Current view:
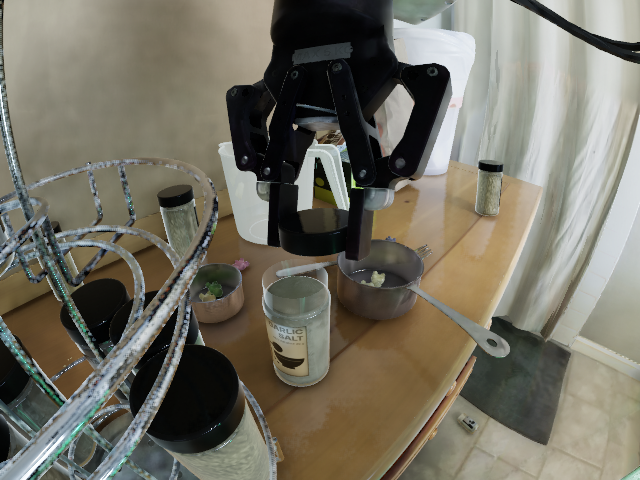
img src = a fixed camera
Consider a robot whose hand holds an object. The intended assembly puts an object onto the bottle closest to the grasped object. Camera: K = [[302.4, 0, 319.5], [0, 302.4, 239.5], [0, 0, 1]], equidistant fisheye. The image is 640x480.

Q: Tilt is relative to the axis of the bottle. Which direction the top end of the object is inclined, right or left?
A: It is inclined to the left.

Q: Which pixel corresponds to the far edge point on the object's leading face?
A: [317, 225]

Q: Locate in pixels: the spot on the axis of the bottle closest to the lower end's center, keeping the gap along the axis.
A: [292, 244]

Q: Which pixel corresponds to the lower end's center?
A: [319, 239]

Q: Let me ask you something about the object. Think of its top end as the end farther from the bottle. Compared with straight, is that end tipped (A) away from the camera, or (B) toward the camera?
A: A

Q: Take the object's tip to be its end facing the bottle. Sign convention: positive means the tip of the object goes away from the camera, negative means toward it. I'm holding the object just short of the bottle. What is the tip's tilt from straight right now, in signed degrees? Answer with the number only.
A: -6.6

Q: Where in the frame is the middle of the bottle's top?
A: [296, 293]

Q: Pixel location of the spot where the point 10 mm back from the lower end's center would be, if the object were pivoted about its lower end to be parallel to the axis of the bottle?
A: [318, 223]

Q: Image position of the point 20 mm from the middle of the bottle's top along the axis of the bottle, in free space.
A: [294, 267]

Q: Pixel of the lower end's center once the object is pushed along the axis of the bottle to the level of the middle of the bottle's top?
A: [319, 288]

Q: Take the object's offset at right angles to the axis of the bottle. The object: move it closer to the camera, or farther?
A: Closer

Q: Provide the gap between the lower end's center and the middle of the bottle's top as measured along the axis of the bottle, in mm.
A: 36

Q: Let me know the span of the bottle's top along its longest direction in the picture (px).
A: 60

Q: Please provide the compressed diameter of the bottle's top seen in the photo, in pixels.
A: 38
